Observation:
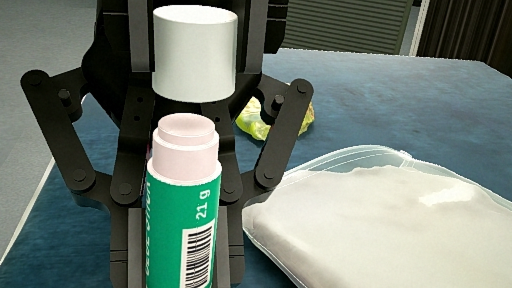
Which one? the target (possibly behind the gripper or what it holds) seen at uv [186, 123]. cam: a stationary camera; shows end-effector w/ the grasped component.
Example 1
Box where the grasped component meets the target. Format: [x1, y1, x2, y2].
[80, 0, 300, 220]
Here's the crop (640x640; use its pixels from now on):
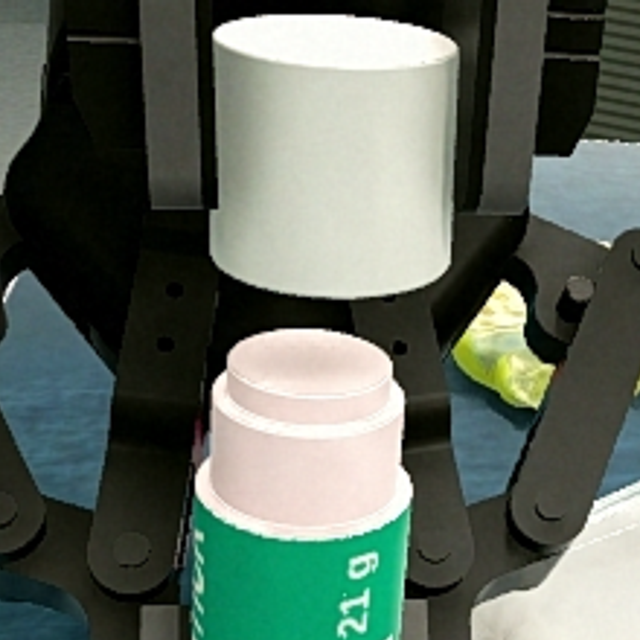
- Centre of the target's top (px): x=311, y=359
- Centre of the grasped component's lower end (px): x=331, y=255
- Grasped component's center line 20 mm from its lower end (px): x=335, y=75
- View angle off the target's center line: 66°
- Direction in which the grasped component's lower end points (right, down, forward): [-0.08, 0.90, 0.44]
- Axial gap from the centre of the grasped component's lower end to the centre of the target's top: 13.2 mm
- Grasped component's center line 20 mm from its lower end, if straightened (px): x=339, y=75
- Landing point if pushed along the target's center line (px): x=326, y=364

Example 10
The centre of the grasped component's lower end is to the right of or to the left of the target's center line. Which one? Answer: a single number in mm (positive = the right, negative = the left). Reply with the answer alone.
1.8

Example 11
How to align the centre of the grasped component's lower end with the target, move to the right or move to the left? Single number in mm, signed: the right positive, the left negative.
-1.8
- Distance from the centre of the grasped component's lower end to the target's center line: 2.1 mm
